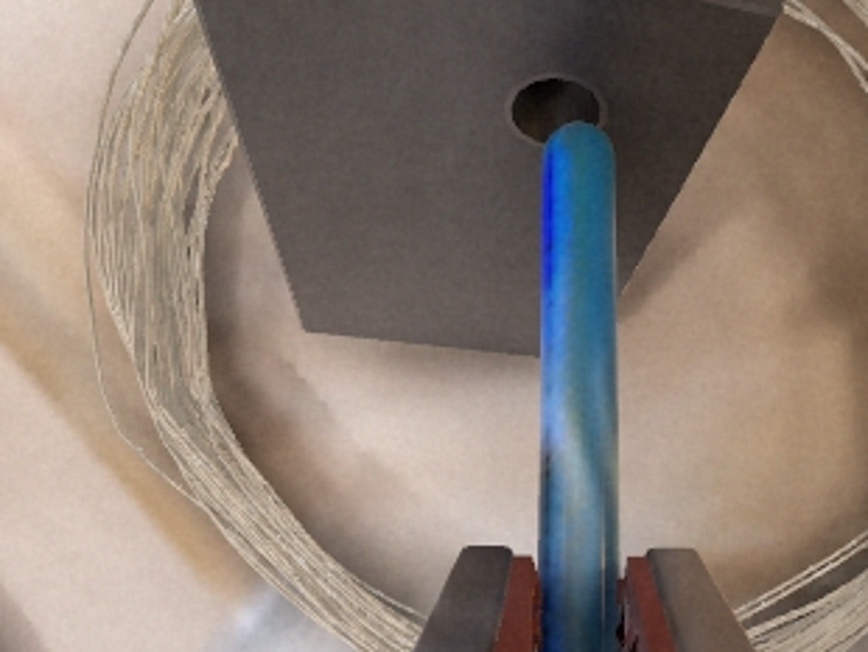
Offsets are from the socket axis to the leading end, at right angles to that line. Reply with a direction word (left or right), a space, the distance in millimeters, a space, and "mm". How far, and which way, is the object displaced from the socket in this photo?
right 2.9 mm

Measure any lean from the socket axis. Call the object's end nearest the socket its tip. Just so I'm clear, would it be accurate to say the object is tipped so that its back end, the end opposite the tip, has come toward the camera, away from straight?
Yes
